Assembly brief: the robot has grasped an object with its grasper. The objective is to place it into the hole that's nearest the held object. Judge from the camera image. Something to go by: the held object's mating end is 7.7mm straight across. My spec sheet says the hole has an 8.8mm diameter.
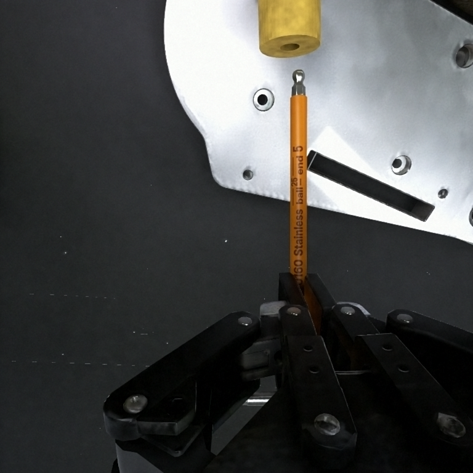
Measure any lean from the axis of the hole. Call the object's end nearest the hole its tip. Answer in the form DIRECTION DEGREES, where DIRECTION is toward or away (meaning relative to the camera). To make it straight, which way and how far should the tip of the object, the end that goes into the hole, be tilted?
toward 3
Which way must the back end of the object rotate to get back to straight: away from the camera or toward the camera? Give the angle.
Away from the camera, 3°
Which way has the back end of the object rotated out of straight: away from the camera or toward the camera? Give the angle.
Toward the camera, 3°
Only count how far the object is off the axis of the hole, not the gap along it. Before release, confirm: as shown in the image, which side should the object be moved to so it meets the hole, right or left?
Left
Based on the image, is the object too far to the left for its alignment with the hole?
No
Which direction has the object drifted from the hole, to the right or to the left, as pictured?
It has drifted to the right.
